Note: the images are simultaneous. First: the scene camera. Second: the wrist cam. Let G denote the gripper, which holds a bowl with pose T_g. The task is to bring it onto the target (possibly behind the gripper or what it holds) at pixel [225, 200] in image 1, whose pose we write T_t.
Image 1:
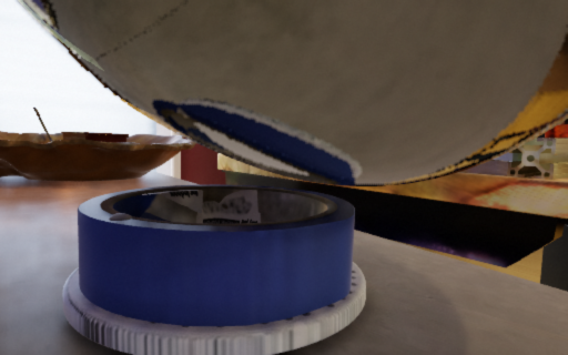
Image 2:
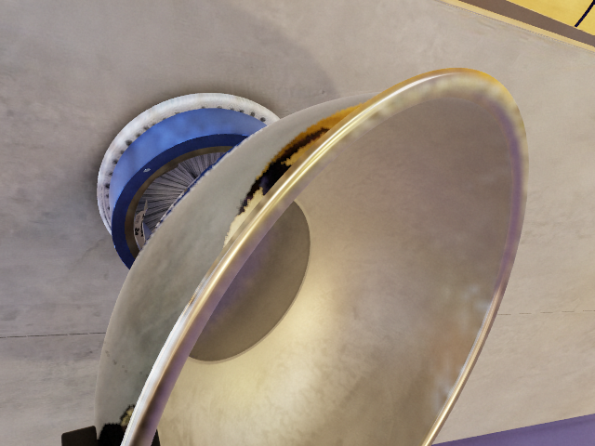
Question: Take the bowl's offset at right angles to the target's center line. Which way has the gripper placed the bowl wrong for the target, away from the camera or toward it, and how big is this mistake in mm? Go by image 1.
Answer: Toward the camera, 8.2 mm.
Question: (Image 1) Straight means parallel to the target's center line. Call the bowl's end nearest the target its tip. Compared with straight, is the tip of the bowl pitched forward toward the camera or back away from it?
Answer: The tip is pitched back away from the camera.
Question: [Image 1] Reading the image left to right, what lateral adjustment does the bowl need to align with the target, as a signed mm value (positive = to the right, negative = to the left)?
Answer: +2.6 mm
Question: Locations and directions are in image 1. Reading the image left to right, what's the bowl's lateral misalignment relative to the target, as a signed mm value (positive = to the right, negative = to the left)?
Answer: -2.6 mm
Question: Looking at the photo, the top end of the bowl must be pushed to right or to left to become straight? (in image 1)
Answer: left
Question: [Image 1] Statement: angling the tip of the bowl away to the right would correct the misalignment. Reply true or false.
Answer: true
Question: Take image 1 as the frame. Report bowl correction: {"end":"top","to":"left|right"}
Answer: {"end":"top","to":"left"}
